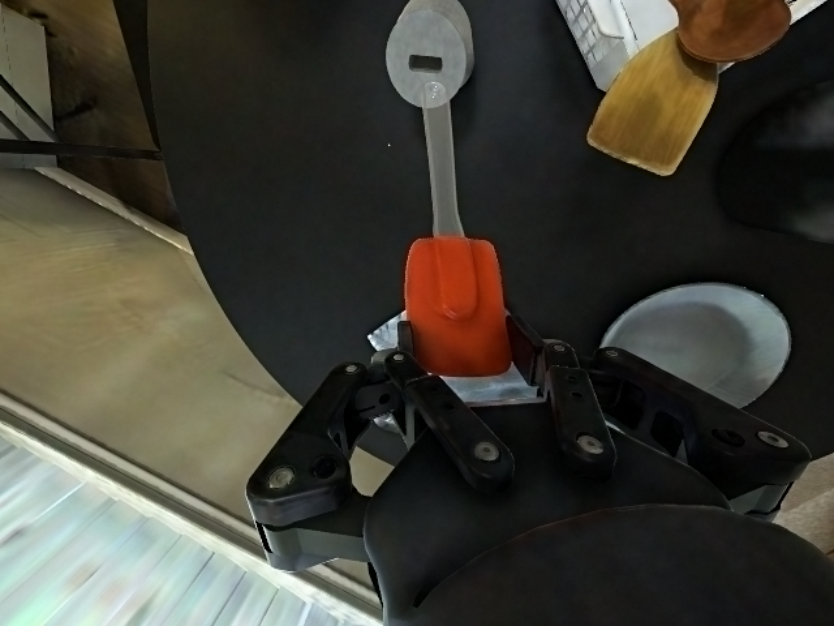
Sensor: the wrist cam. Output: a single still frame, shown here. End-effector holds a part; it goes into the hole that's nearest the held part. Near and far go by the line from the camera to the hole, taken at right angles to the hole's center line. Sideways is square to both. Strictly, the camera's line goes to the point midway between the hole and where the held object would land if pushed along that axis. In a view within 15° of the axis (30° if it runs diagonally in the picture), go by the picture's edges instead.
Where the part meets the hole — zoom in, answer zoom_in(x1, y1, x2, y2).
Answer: zoom_in(380, 10, 520, 150)
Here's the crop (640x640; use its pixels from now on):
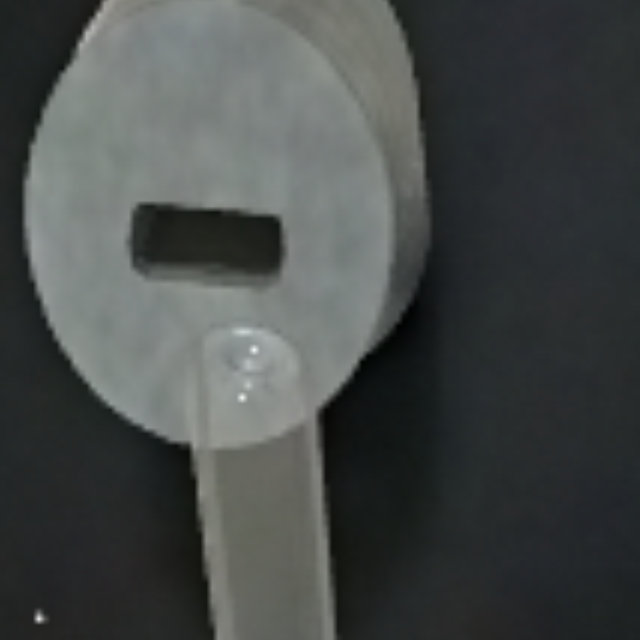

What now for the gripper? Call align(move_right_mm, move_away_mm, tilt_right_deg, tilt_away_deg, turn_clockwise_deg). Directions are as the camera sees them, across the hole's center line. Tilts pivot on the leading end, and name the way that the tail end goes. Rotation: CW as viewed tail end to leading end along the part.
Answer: align(-11.5, -3.5, -15, 0, -5)

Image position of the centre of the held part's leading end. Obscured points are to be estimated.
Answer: x=242, y=333

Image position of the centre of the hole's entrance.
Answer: x=206, y=247

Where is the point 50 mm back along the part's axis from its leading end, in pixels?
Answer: x=262, y=508

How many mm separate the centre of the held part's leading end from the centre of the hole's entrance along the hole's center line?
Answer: 13 mm

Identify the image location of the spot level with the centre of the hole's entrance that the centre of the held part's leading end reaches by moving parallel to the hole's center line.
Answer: x=254, y=298
